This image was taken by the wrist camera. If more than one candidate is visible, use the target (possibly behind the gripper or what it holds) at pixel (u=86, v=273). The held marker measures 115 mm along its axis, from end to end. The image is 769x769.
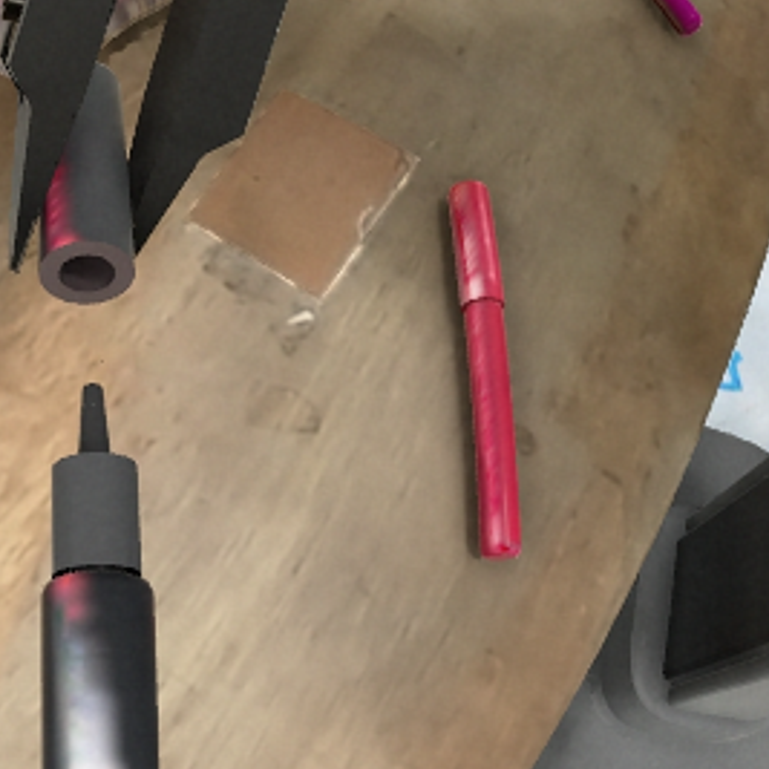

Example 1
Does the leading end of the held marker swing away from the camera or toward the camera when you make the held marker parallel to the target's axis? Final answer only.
Away
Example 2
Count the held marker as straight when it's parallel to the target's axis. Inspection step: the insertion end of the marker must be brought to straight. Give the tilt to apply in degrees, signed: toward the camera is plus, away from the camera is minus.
-8°
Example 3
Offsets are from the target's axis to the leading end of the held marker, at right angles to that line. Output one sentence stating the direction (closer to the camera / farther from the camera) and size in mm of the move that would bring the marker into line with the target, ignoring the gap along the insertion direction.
Move it 3.1 mm farther from the camera.
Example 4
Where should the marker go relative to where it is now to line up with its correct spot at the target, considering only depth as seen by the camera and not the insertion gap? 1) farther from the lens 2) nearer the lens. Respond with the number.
1
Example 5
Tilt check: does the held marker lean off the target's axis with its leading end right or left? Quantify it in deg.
0°
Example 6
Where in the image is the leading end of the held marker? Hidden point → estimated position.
(92, 386)
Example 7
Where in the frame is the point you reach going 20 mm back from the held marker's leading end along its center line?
(95, 522)
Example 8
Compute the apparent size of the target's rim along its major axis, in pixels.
57
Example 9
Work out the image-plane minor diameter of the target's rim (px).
37
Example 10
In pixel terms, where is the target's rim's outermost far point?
(87, 292)
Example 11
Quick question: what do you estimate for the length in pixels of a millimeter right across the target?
6.3
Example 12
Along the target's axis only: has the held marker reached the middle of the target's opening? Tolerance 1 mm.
No
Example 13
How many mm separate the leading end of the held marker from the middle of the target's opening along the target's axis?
23.6 mm
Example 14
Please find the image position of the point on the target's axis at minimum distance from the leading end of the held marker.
(90, 398)
